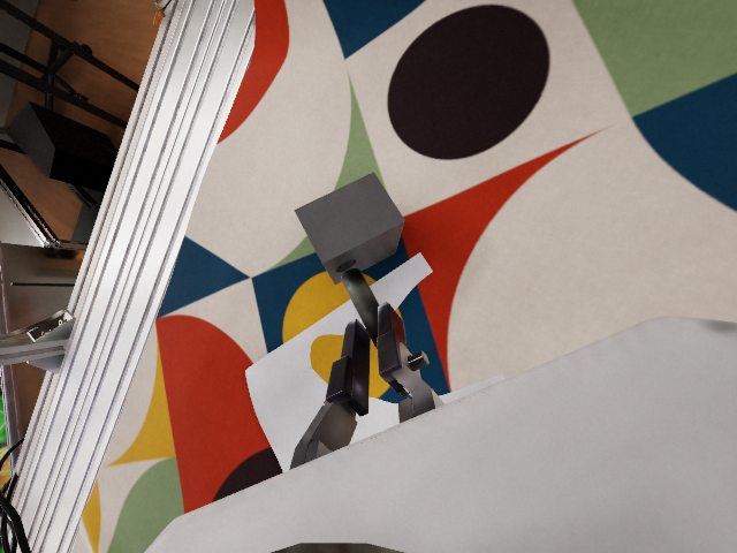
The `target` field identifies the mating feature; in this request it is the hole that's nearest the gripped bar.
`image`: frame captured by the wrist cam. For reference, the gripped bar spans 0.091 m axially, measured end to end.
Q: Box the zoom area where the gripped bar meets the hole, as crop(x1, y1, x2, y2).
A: crop(280, 220, 400, 340)
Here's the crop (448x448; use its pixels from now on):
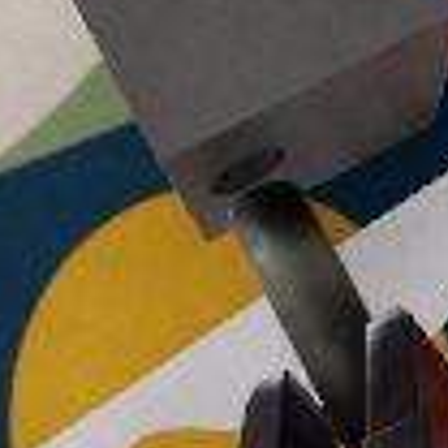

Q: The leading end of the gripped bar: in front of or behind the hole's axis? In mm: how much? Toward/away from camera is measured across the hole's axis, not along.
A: Can't tell exactly from this view: somewhere between 4.0 mm in front and 8.0 mm behind. I'd look again from closer, or from another side.

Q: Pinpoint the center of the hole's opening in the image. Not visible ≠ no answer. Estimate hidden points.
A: (248, 172)

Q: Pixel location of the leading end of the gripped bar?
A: (256, 188)

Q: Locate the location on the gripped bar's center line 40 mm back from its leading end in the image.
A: (356, 379)

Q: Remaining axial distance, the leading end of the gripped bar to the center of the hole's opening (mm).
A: 3.0 mm

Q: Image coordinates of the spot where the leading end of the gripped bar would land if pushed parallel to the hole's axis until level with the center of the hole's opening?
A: (248, 174)
